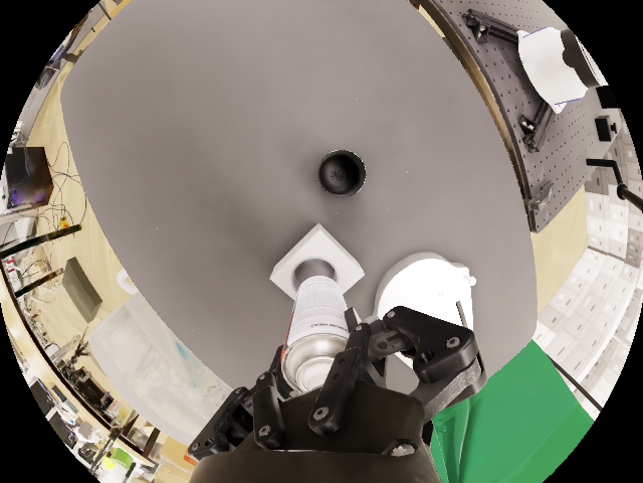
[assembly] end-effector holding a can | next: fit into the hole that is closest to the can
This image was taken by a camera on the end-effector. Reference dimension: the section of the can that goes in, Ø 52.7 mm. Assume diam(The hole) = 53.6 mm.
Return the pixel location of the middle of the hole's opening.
(314, 279)
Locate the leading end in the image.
(319, 296)
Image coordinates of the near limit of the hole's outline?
(313, 258)
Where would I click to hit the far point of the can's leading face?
(320, 316)
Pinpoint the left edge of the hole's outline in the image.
(292, 280)
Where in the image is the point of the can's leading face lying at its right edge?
(341, 295)
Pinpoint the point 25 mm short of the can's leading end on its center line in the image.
(319, 303)
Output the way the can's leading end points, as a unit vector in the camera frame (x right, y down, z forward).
[-0.02, -0.09, 1.00]
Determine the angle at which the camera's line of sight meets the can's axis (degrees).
19°
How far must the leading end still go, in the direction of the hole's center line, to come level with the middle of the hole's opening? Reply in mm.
Can't tell exactly from this far: about 0 to 28 mm. A closer look would settle it.
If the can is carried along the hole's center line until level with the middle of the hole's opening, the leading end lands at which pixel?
(318, 292)
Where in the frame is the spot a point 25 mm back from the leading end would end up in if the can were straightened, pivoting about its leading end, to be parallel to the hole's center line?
(320, 307)
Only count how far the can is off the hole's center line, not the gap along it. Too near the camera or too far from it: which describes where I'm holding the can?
Too far from it.
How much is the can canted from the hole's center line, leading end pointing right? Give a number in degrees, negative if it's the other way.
1
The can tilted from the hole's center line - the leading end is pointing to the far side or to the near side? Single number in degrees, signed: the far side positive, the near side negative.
9
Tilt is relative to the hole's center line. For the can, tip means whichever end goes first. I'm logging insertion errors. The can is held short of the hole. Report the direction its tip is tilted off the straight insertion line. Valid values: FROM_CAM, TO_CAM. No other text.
FROM_CAM
